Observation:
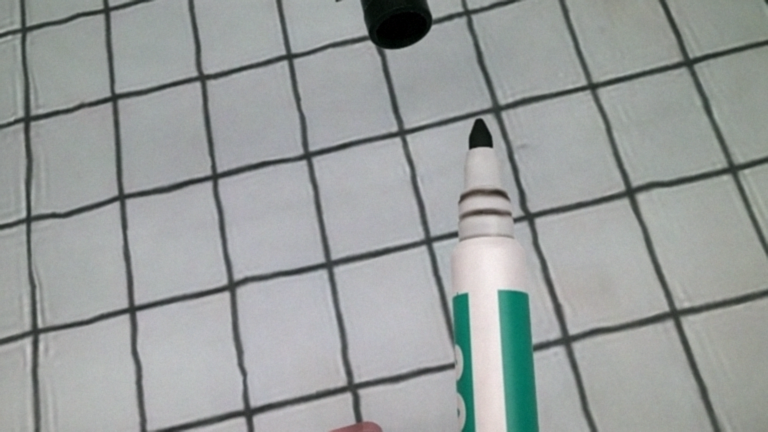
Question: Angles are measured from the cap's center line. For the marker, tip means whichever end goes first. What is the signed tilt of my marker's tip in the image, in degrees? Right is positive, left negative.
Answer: 14°
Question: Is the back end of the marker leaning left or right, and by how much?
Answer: Left, 14°
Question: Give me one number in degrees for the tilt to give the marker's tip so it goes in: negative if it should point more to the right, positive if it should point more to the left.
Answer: +14°
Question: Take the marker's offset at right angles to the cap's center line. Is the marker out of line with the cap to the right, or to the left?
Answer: right
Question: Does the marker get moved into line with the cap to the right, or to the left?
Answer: left
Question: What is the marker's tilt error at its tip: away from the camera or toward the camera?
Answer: The tip is off by 6° toward the camera.
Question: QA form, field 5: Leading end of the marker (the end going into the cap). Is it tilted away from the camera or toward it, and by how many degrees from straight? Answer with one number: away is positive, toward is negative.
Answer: -6°
